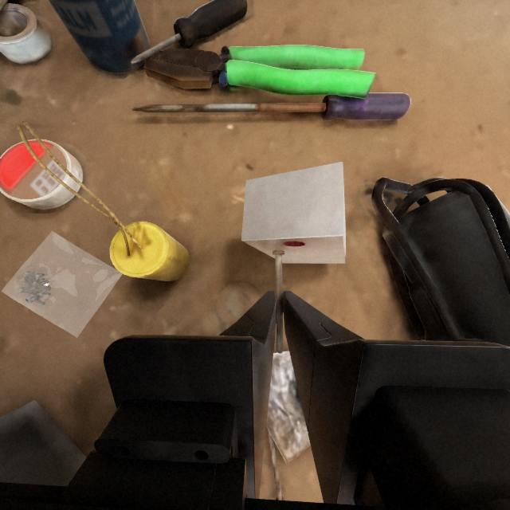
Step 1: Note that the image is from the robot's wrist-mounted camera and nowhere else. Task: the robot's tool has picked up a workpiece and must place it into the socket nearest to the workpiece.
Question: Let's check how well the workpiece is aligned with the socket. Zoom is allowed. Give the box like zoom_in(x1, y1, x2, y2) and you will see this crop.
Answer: zoom_in(220, 220, 320, 320)
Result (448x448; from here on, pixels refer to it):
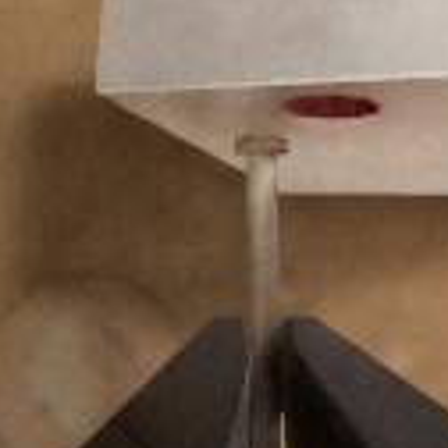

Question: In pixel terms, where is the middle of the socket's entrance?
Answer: (333, 107)

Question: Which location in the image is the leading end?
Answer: (261, 135)

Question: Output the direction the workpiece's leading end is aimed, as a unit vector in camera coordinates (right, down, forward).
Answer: [-0.01, -1.00, 0.00]

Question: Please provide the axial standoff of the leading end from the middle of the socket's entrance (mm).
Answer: 4.7

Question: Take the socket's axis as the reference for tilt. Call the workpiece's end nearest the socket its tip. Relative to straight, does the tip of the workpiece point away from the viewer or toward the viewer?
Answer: toward

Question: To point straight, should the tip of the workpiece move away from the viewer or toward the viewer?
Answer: away

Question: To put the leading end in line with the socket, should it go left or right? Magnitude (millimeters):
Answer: 8.6 mm right

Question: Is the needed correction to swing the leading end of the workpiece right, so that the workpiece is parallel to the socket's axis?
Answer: yes
